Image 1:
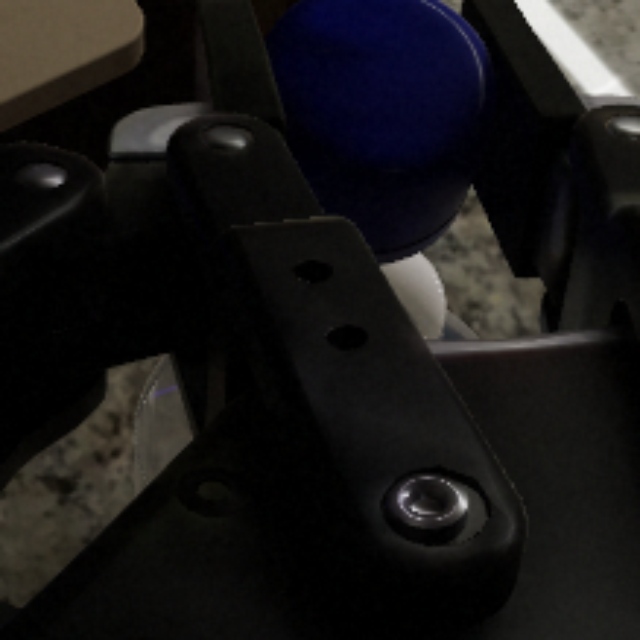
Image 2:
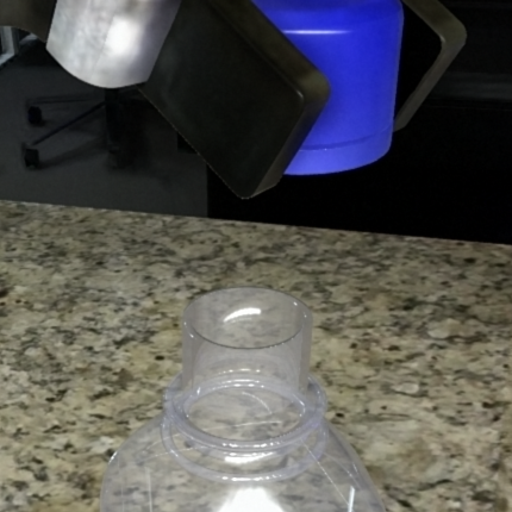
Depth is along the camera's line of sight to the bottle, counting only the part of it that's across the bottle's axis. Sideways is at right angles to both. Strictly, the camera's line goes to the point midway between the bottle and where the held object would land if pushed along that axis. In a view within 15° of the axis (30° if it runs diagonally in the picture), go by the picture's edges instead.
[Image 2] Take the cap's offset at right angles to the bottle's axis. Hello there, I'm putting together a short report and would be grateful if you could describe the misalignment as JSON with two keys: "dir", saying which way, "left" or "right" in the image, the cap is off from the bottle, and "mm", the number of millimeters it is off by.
{"dir": "right", "mm": 8}

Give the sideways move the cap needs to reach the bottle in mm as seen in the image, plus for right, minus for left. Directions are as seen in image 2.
-8 mm

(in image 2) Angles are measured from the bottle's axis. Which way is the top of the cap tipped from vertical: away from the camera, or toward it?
away

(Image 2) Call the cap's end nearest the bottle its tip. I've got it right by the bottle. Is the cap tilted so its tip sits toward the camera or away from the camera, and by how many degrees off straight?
Tip toward the camera, 2°

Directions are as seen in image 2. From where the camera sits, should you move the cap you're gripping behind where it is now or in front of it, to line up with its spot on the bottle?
In front
